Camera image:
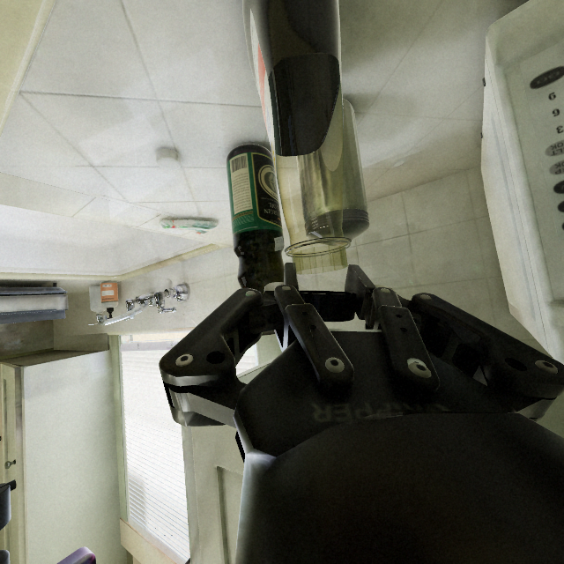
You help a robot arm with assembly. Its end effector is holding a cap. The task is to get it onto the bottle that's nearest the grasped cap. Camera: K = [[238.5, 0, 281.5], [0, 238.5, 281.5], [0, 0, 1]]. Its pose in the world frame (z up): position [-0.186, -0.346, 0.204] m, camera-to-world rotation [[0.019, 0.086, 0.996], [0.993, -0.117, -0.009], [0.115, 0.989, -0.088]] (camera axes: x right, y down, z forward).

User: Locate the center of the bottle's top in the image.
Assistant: (320, 270)
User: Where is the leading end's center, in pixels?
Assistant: (323, 291)
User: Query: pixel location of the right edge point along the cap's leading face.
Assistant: (356, 293)
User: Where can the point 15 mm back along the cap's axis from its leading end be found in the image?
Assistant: (322, 315)
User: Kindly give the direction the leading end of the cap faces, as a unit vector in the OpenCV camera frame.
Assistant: [0.03, -1.00, -0.02]
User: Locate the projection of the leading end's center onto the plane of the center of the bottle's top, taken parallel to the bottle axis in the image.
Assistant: (320, 270)
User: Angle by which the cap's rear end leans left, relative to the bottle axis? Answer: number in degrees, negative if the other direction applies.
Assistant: 9
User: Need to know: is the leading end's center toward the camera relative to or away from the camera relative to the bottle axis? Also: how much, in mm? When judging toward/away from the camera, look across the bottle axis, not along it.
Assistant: Can't tell exactly from this view: somewhere between 17.0 mm toward and 6.0 mm away. I'd look again from closer, or from another side.
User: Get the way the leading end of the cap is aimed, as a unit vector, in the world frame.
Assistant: [-0.11, 0.15, -0.98]
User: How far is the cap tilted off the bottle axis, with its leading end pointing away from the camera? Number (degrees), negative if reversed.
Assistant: -5
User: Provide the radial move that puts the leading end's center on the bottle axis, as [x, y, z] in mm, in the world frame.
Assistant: [-0.1, -0.3, 0.0]
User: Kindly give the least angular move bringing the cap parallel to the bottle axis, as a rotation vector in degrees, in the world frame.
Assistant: [-8, -6, 0]
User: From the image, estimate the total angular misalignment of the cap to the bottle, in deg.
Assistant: 10 degrees
